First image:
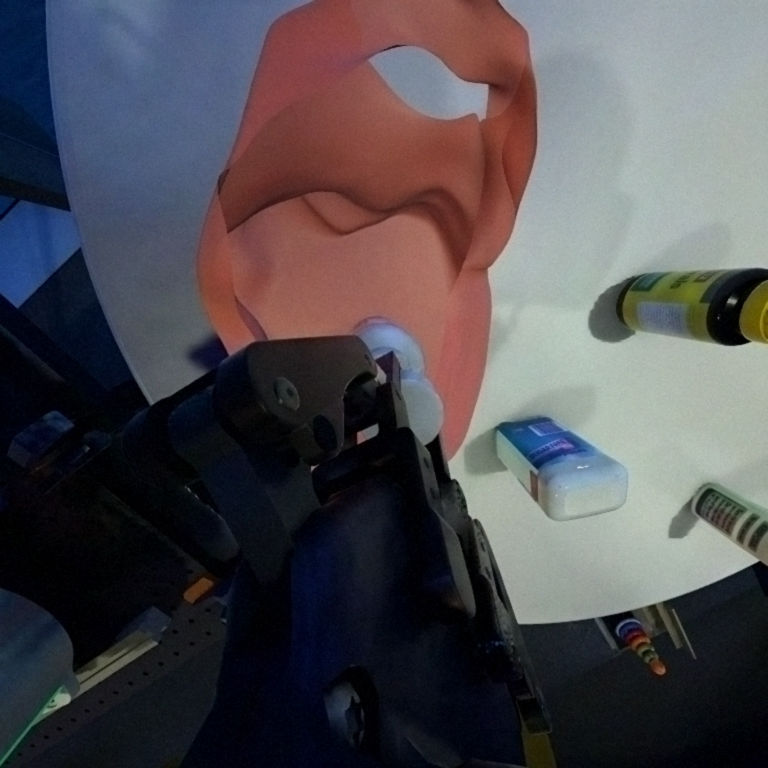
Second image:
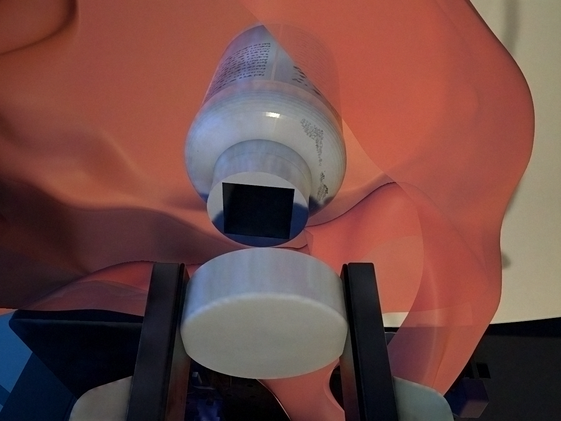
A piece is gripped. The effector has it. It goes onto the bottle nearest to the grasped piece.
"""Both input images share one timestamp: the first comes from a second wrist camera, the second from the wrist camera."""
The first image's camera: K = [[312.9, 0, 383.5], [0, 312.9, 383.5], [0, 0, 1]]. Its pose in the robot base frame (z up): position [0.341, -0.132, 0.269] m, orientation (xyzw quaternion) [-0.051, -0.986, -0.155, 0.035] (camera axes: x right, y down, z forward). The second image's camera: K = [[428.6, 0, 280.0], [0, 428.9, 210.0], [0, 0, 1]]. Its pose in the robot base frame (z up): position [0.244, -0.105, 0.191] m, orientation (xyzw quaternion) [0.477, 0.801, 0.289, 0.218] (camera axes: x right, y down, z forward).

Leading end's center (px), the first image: [398, 407]
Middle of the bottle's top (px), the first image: [386, 379]
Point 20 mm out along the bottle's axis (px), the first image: [390, 390]
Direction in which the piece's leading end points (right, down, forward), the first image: [-0.09, -0.39, 0.92]
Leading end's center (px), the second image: [265, 298]
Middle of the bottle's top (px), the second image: [257, 212]
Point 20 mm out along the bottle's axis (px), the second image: [249, 262]
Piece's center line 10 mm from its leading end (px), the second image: [265, 334]
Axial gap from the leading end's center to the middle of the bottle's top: 31.3 mm
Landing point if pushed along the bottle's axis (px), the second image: [275, 213]
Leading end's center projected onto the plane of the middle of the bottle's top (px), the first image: [391, 387]
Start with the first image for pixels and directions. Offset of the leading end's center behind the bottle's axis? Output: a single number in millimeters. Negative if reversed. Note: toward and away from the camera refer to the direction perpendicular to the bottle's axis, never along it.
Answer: +5.5
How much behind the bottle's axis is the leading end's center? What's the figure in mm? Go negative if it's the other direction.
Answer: +5.5
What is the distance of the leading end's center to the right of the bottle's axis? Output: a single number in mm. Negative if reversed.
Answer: +1.2
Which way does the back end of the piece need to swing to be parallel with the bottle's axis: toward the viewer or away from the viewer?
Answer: Toward
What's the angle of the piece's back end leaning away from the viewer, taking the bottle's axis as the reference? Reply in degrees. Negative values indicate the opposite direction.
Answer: +5.4
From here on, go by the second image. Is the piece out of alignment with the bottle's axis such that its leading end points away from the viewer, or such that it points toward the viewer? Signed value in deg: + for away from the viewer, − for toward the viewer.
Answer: -2.0
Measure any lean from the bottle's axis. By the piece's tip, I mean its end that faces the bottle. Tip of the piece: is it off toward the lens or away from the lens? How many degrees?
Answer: Toward the lens, 2.0°
